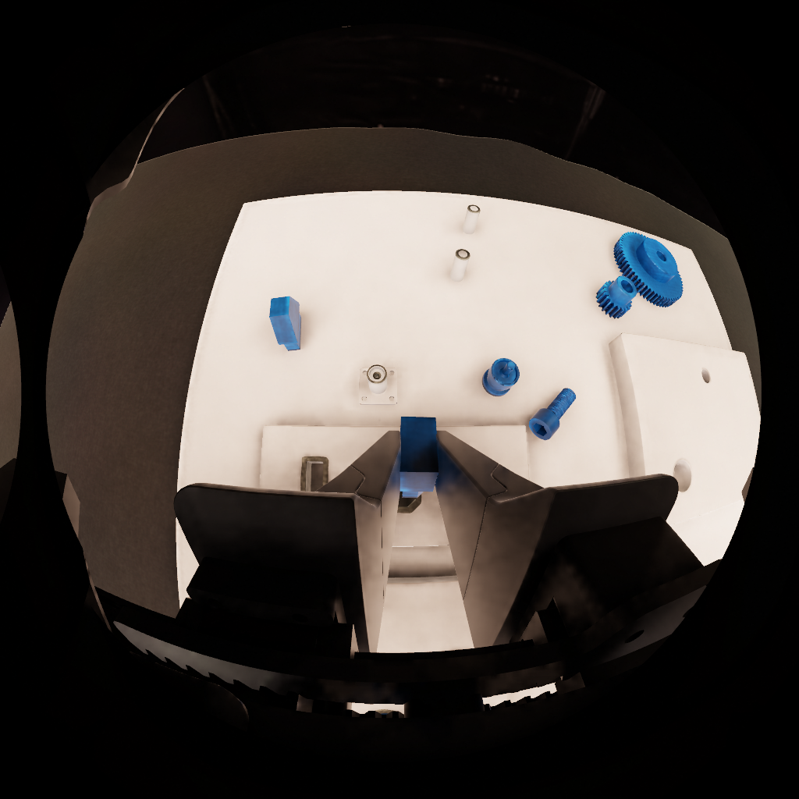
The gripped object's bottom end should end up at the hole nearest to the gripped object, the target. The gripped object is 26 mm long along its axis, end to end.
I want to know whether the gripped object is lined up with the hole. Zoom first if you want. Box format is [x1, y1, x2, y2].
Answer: [370, 430, 470, 530]
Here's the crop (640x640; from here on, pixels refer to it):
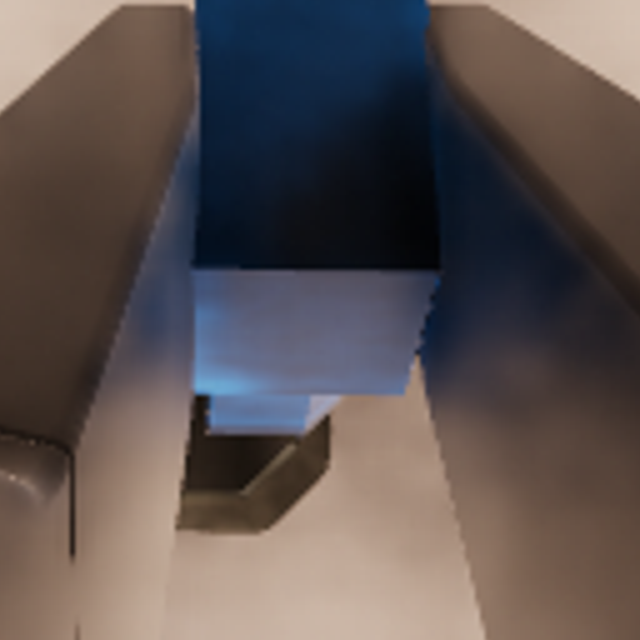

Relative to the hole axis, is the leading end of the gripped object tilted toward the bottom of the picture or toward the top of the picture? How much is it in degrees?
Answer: down, 23 deg

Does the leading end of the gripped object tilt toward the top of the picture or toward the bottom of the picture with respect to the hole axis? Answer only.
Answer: down

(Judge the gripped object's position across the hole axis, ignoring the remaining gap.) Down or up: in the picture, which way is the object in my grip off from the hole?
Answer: up
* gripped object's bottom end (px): (283, 302)
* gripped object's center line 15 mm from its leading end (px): (299, 183)
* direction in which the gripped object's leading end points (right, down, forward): [-0.02, 0.63, 0.78]
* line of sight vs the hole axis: 3 deg
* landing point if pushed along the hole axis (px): (276, 307)
